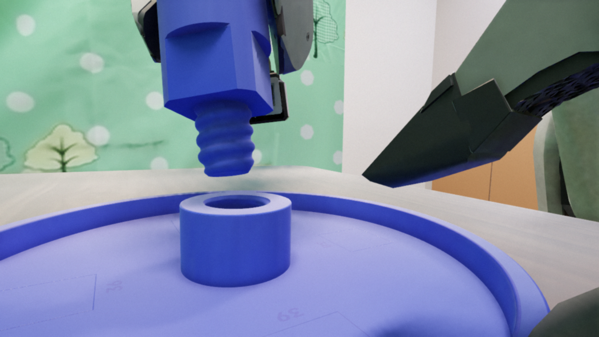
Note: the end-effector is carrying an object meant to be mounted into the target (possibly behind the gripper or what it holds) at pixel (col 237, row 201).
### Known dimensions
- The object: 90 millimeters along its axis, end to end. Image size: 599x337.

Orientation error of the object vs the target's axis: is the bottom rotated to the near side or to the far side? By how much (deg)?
near side, 13°

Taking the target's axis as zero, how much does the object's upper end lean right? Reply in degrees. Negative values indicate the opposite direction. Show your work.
Bottom at (228, 174)
50 mm back along its center line: (217, 50)
If it were straight, that would be at (227, 39)
The difference has a component of 11.6 px left
At about 2.68 px/mm, that's 11.6 / 2.68 = 4.3 mm
Its upper end leans asin(4.3 / 50) = 5° that way, so its bottom points right
Final answer: -5

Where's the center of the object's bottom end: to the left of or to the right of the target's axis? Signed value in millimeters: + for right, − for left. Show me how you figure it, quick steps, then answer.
Bottom at (228, 174), target at (237, 201)
Gap along the axis ≈ 11.4 mm
Pushed straight in, it lands at (228, 203)
Its miss has a component of 9.2 px left
Scale that way ≈ 2.59 px/mm
Offset = 9.2 / 2.59 = 3.6 mm
Final answer: -3.6

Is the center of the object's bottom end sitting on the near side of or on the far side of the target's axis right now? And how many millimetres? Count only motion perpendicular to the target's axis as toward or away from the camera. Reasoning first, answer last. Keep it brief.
Bottom at (228, 174), target at (237, 201)
Gap along the axis ≈ 11.4 mm
Pushed straight in, it lands at (228, 203)
Its miss has a component of 1.5 px to the near side
Scale that way ≈ 0.54 px/mm
Offset = 1.5 / 0.54 = 2.8 mm
Final answer: near side, 2.8 mm
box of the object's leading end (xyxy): [204, 170, 251, 177]
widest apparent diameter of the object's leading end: 47 px
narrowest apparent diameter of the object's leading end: 5 px
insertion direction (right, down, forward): [-0.02, 0.99, 0.11]
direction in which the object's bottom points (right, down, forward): [0.11, 0.99, -0.10]
